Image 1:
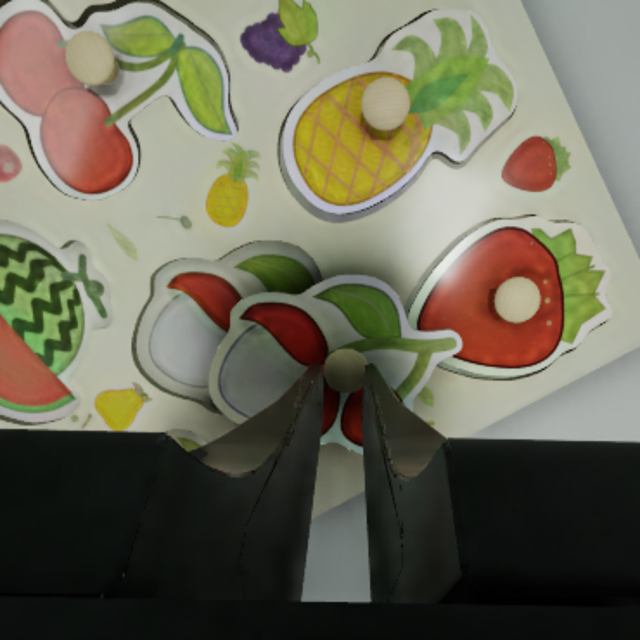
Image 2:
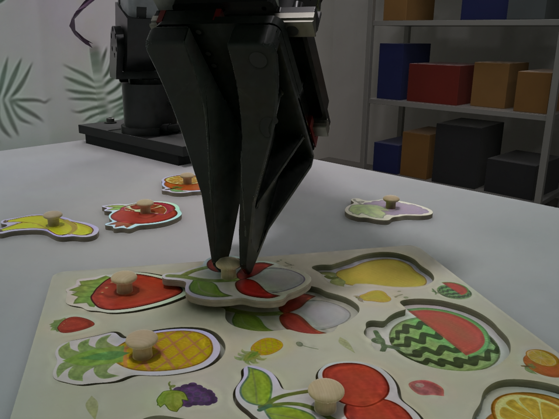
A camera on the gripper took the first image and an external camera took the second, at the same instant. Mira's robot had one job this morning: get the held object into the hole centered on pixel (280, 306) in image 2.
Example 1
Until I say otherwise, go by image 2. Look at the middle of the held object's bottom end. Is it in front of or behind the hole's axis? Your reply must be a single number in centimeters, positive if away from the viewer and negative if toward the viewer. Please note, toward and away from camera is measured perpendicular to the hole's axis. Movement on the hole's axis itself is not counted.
1.67

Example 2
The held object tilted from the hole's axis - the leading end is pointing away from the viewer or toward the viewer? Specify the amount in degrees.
0°
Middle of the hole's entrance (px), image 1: (249, 331)
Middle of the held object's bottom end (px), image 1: (333, 362)
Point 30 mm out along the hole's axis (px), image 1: (222, 346)
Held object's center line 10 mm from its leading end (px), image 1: (330, 368)
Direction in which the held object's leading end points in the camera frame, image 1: [0.00, -0.21, 0.98]
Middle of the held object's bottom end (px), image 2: (236, 284)
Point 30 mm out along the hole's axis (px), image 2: (281, 250)
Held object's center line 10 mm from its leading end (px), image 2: (236, 267)
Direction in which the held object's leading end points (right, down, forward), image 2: [0.00, 0.95, 0.30]
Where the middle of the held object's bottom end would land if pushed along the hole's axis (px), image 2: (236, 292)
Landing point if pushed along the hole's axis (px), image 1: (334, 360)

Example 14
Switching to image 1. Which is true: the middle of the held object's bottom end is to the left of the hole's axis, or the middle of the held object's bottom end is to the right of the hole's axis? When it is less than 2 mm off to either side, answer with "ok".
Right

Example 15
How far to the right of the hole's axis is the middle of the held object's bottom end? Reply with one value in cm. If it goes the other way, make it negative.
2.64
